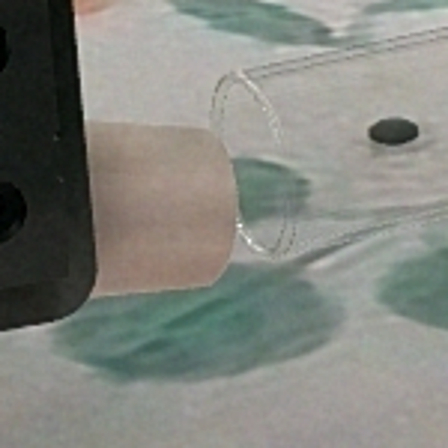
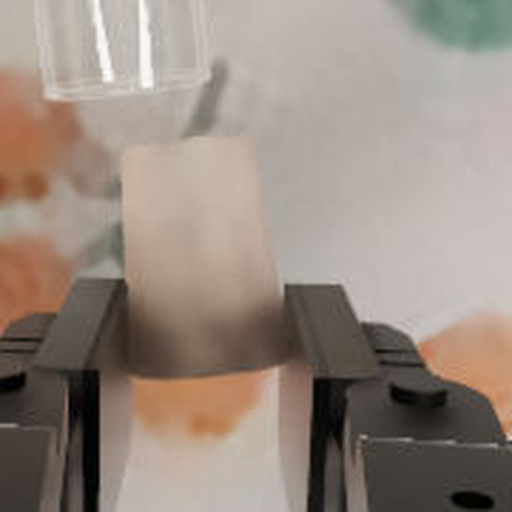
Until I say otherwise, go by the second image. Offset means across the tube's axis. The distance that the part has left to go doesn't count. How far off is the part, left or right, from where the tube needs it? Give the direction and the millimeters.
6 mm right
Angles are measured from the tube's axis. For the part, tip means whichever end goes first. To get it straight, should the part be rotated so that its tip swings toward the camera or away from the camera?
Toward the camera
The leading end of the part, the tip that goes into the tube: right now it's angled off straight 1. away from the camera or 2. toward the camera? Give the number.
1
